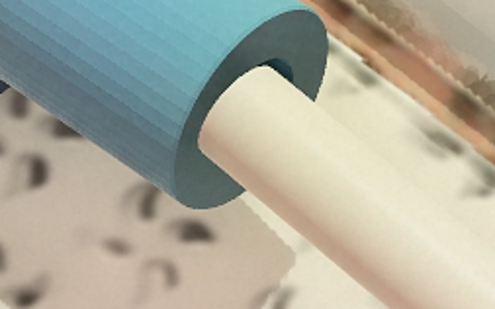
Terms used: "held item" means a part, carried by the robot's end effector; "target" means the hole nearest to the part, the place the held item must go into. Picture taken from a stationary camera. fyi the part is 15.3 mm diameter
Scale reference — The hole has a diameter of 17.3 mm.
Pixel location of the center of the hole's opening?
(252, 110)
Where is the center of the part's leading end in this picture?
(237, 110)
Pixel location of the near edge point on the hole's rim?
(229, 94)
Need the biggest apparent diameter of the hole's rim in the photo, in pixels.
120 px
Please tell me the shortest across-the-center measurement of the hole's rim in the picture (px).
54 px
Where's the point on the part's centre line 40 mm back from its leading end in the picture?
(445, 283)
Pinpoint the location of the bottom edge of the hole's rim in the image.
(219, 160)
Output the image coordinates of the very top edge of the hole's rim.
(286, 60)
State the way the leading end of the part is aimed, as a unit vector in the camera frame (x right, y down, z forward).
[-0.73, -0.58, 0.35]
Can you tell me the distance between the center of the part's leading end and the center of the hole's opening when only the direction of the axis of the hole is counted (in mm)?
2.5 mm
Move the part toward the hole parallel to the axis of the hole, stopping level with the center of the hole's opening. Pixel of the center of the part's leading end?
(224, 101)
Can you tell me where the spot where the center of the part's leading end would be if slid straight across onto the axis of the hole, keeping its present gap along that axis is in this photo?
(265, 118)
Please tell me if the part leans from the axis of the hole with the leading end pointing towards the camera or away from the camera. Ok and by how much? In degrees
Towards, 4°
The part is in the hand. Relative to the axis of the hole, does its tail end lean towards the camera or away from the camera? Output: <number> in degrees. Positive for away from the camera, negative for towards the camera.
4
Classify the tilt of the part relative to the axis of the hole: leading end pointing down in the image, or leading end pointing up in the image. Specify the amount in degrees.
Up, 6°
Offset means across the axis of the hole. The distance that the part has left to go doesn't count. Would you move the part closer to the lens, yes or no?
No
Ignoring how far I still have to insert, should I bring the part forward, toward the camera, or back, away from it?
I should bring it back.
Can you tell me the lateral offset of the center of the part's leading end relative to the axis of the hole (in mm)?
9.1 mm
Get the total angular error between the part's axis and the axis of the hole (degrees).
7°
